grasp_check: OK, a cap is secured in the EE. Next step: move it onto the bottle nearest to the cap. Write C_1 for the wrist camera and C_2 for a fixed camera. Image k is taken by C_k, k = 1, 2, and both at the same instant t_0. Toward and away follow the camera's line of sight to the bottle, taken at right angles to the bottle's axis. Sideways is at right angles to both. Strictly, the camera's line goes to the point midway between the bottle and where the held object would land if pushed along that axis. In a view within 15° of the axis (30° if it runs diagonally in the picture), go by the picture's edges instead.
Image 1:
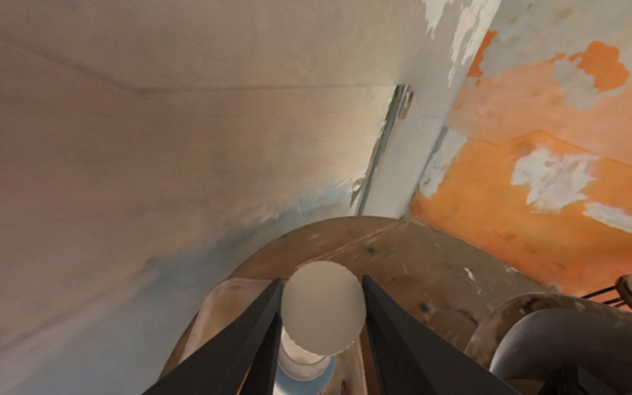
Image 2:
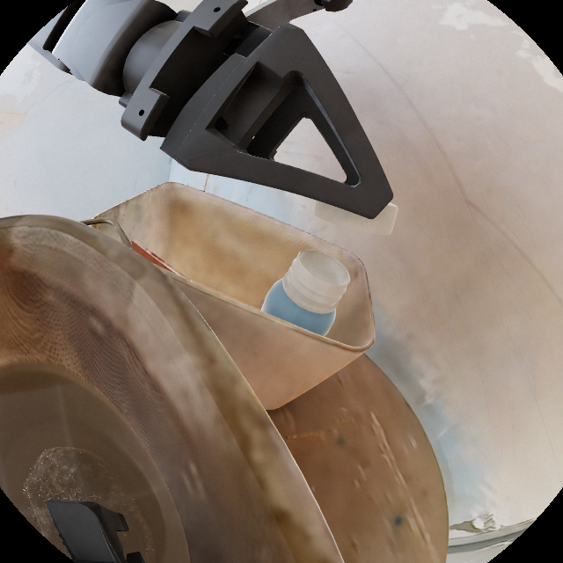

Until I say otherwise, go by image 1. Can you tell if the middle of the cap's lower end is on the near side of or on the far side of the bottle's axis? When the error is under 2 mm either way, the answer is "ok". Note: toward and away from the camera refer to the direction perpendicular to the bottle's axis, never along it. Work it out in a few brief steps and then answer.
Image 1: leading end at [323, 307], bottle at [307, 332]
Image 2: leading end at [352, 221], bottle at [325, 265]
Let g be the gap along the axis, d the offset away from image 1's camera, and s the offset to the right in image 1
s ≈ 5.6 mm
In image 1 it looks 12.4 mm out along the axis: 0.34 g + 0.94 d - 0.05 s = 12.4
In image 2 it looks 26.7 mm out along the axis: 0.88 g - 0.03 d - 0.47 s = 26.7
Solving: g = 33.4 mm, d = 1.4 mm
=> ok

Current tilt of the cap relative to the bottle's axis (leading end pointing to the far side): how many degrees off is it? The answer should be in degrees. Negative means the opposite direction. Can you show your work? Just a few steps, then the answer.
If it were straight, the cap would be seen about 26° from end-on
It's seen about 11° from end-on
Its rear end leans 26 - 11 = 15° to the near side, so its leading end points to the far side
=> 15

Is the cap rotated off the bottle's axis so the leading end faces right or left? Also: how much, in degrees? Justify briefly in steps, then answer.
Leading end at [323, 307]
10 mm back along its center line: [323, 303]
If it were straight, that would be at [326, 298]
The difference has a component of 1.8 px left
At about 2.07 px/mm, that's 1.8 / 2.07 = 0.9 mm
Its rear end leans asin(0.9 / 10) = 5° that way, so its leading end points right
=> right, 5°
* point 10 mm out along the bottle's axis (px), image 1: [308, 325]
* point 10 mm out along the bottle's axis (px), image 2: [332, 252]
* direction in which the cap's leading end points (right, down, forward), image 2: [-0.15, 0.88, 0.45]
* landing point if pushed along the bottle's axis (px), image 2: [324, 270]
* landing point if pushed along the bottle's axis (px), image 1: [316, 332]
